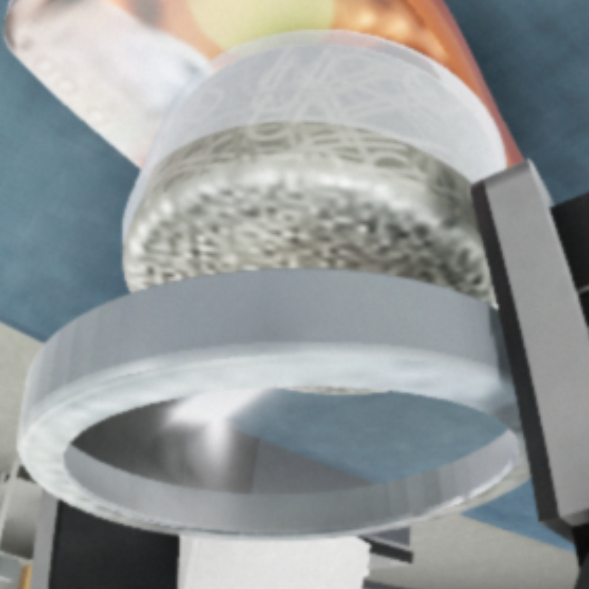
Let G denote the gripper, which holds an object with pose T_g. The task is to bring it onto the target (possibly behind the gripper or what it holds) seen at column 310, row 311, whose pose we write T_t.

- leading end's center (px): (288, 423)
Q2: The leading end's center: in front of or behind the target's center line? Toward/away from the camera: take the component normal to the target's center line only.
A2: in front
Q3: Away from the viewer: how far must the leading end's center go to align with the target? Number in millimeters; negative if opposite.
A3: 4.8
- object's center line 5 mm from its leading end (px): (290, 462)
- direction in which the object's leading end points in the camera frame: [-0.08, -0.85, 0.52]
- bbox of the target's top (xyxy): [122, 168, 506, 398]
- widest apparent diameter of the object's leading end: 520 px
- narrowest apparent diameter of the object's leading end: 229 px
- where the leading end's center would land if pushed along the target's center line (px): (307, 291)
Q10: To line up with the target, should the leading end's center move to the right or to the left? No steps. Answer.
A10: right
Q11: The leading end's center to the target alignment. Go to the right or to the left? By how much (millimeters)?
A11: 0.9 mm right
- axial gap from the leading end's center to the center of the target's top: 19.7 mm
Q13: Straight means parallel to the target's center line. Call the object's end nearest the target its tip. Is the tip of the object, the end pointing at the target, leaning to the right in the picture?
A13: No
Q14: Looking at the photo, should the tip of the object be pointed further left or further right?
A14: It should be pointed further right.
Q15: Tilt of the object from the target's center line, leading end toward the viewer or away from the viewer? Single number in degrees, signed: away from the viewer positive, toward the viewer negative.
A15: 0
